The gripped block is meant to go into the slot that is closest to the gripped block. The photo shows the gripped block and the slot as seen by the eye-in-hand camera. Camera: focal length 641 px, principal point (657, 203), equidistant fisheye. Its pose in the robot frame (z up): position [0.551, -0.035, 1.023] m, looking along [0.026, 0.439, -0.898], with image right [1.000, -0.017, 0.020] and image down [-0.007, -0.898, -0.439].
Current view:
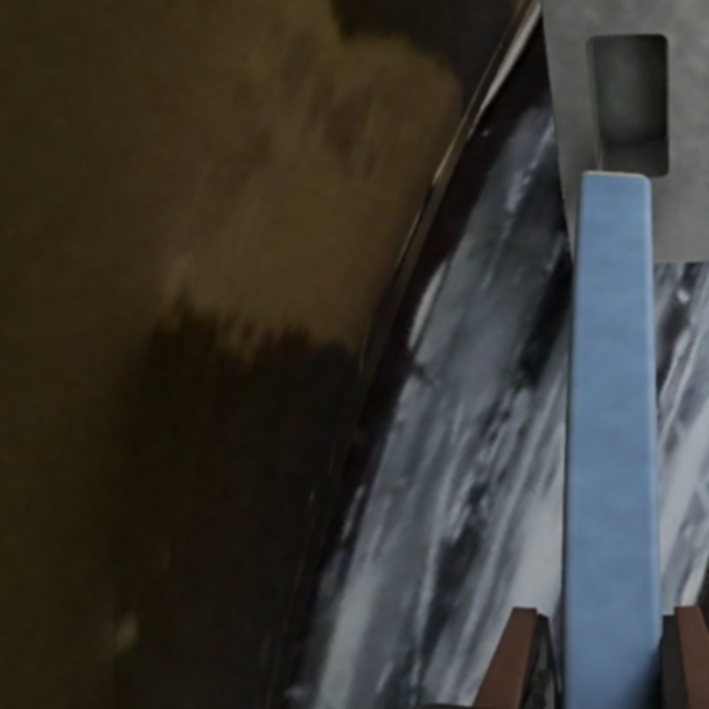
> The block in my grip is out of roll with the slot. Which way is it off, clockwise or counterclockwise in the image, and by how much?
Clockwise, by 8.2°.
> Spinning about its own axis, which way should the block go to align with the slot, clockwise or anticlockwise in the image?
It should go anticlockwise.
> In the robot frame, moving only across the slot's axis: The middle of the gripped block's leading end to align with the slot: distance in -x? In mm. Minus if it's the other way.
-5.4
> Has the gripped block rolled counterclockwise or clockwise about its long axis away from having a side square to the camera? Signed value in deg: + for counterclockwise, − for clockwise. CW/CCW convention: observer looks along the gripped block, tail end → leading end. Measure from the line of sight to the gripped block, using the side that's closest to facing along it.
-3.4
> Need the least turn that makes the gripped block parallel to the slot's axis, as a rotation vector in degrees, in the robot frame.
[-13, 0, 0]
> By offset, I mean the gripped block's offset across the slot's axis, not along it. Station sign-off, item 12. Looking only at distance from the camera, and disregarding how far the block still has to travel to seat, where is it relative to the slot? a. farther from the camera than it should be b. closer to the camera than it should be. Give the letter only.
a
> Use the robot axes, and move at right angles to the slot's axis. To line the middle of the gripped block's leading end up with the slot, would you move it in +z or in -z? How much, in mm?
+z, 21.9 mm
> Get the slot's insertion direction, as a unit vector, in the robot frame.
[0.00, 0.90, -0.43]
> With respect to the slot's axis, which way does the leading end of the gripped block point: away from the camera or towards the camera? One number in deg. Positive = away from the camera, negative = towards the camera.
-13.4
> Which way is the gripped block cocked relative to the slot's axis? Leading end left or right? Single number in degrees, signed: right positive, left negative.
-0.9
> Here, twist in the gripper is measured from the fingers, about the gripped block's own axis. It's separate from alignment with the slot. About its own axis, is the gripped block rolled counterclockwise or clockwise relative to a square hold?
clockwise
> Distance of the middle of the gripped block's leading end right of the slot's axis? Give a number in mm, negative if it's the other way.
-4.0
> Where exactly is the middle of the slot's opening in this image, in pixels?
(630, 110)
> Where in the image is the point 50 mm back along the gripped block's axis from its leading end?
(606, 395)
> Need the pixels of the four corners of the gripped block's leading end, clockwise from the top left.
(582, 165), (647, 170), (633, 245), (577, 241)
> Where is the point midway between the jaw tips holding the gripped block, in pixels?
(608, 665)
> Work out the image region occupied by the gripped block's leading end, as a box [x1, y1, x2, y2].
[577, 165, 647, 245]
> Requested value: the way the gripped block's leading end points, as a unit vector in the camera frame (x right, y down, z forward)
[-0.02, -0.79, 0.61]
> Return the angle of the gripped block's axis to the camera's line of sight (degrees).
52.6°
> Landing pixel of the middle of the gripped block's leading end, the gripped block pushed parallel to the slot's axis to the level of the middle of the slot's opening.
(610, 190)
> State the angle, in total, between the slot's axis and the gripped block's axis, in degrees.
13.5°
